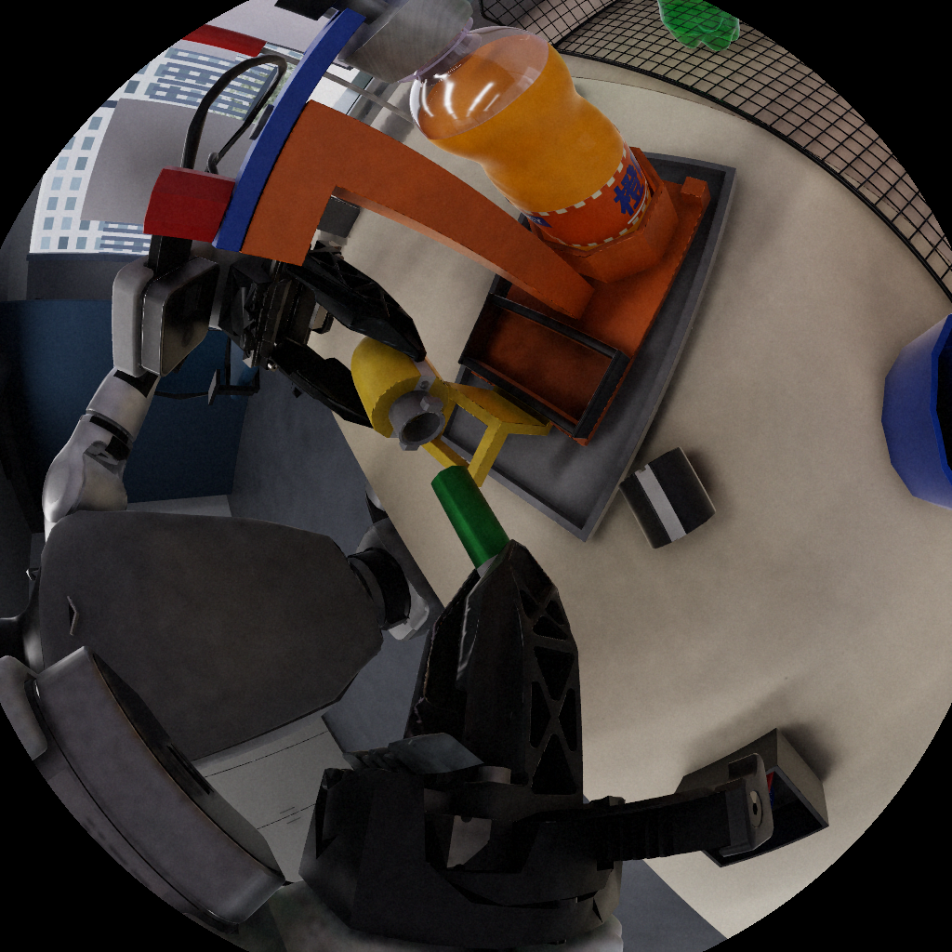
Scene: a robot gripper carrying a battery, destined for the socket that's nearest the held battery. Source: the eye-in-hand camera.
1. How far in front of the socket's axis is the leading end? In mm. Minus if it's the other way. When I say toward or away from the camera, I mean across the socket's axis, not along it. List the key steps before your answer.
Leading end at (448, 476), socket at (422, 429)
Gap along the axis ≈ 22.3 mm
Pushed straight in, it lands at (424, 433)
Its miss has a component of 4.6 px away from the viewer
Scale that way ≈ 1.51 px/mm
Offset = 4.6 / 1.51 = 3.0 mm
Answer: -3.0
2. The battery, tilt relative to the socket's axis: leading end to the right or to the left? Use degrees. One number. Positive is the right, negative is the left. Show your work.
Leading end at (448, 476)
30 mm back along its center line: (487, 545)
If it were straight, that would be at (488, 545)
The difference has a component of 0.4 px to the left
At about 3.01 px/mm, that's 0.4 / 3.01 = 0.1 mm
Its rear end leans asin(0.1 / 30) = 0° that way
Answer: 0
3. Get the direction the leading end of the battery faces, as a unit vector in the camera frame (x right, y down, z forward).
[-0.46, -0.76, 0.45]
